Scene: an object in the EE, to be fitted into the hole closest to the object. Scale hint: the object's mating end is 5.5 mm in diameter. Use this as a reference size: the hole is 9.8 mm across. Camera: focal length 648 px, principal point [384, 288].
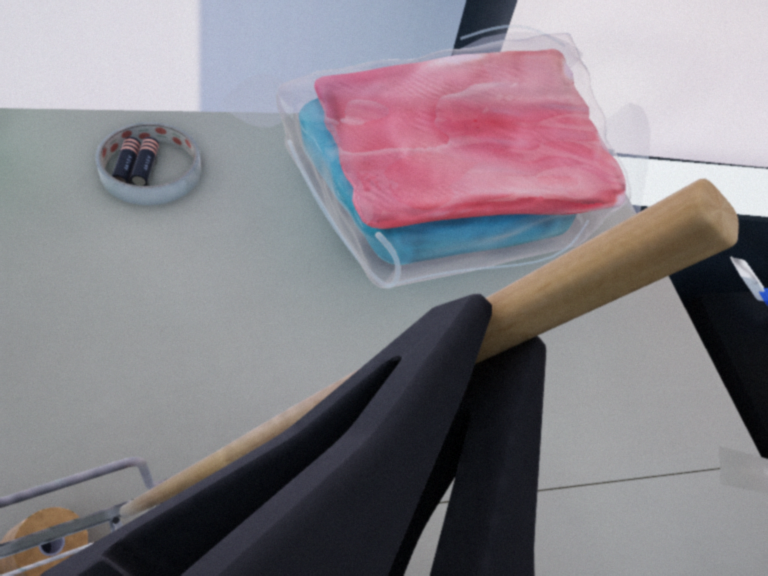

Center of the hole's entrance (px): [51, 542]
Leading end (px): [125, 511]
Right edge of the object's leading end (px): [132, 512]
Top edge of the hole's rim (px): [54, 532]
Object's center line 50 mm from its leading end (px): [170, 488]
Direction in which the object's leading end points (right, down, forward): [-0.57, 0.39, 0.72]

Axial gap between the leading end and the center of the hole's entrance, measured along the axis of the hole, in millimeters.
Unclear from nearly end-on: probably 92 to 131 mm. A look from the side would help.
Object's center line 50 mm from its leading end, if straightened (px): [177, 486]
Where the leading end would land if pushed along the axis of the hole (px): [54, 546]

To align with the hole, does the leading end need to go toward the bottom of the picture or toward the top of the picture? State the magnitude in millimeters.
Up, 1.3 mm

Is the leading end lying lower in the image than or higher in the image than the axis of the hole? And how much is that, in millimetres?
Lower, 1.3 mm

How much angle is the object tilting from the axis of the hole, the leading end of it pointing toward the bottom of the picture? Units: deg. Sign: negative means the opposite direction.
-1
